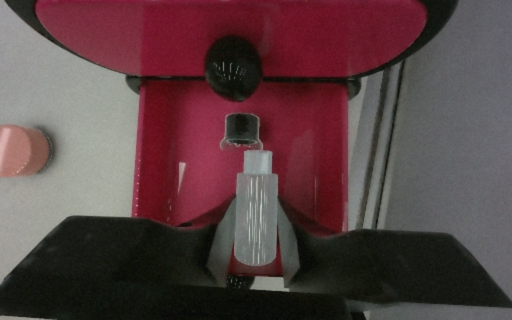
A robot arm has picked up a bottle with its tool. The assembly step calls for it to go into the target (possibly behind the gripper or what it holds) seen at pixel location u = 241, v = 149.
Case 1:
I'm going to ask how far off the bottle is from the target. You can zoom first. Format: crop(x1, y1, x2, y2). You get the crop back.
crop(160, 140, 300, 280)
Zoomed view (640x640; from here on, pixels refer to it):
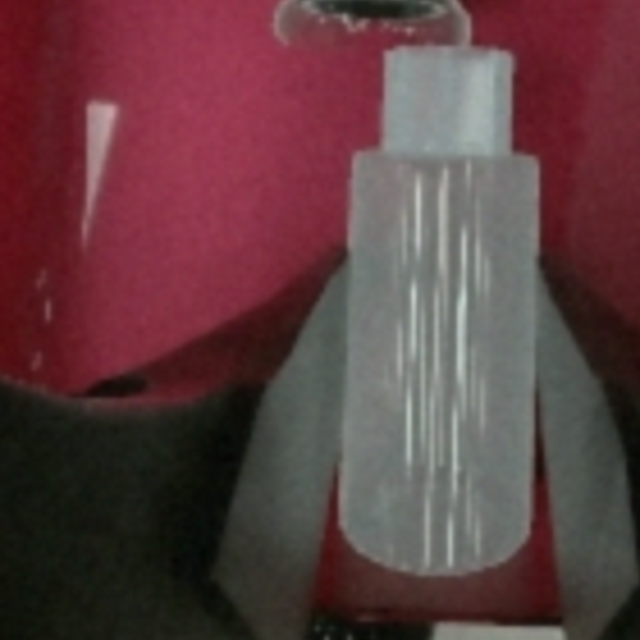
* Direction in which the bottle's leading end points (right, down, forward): [0.03, -1.00, 0.05]

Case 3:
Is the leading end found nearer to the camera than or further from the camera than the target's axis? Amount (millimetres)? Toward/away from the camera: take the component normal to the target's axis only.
Can't tell exactly from this view: probably between 13.0 mm nearer and 16.0 mm further. I'd look again from closer, or from another side.
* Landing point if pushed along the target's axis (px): (449, 42)
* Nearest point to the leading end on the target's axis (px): (373, 52)
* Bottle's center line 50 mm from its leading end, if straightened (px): (441, 314)
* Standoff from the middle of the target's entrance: 2.1 mm
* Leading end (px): (448, 52)
